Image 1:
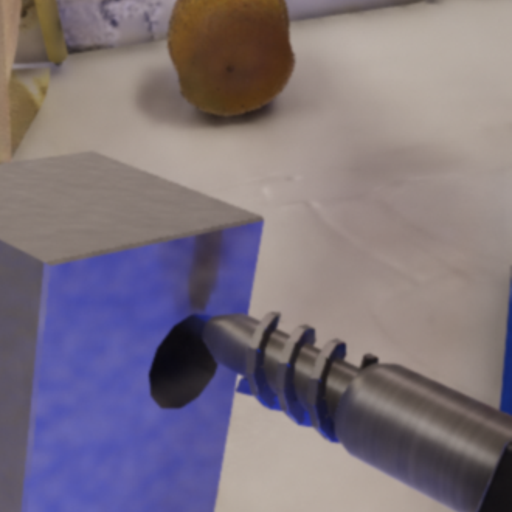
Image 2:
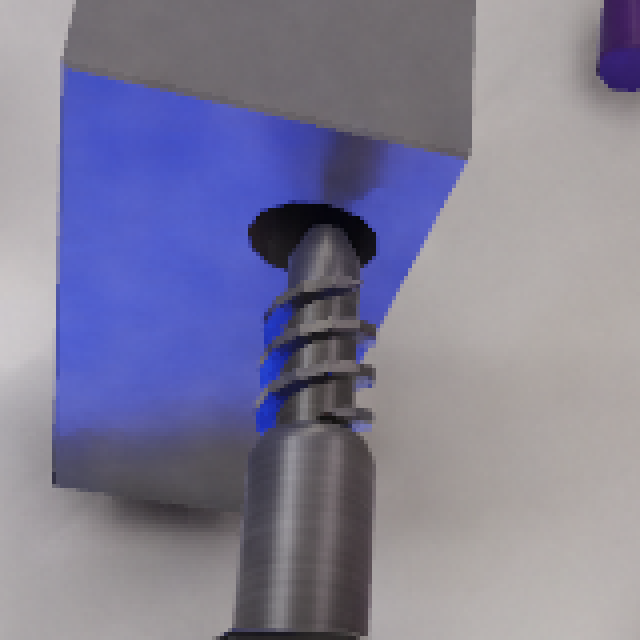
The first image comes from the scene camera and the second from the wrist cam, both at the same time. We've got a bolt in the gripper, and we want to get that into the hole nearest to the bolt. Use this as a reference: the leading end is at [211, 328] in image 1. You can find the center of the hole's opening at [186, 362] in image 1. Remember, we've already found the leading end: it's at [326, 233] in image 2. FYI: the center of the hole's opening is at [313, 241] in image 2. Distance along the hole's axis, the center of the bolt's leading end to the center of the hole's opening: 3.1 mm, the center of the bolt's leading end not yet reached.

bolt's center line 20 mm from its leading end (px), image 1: [325, 385]
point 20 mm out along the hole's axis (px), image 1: [293, 419]
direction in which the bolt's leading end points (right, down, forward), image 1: [-0.63, -0.36, 0.69]
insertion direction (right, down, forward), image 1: [-0.61, -0.35, 0.71]
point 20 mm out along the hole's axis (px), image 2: [297, 392]
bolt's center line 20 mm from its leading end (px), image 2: [316, 395]
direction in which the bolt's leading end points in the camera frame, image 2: [0.02, -0.91, 0.42]
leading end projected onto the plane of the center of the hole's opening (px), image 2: [329, 210]
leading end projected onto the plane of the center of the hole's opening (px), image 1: [195, 320]
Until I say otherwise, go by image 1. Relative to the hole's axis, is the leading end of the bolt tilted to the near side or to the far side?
near side
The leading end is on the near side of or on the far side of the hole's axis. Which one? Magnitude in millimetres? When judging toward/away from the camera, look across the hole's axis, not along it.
2.9 mm to the near side
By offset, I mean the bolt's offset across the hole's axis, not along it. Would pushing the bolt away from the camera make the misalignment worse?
No
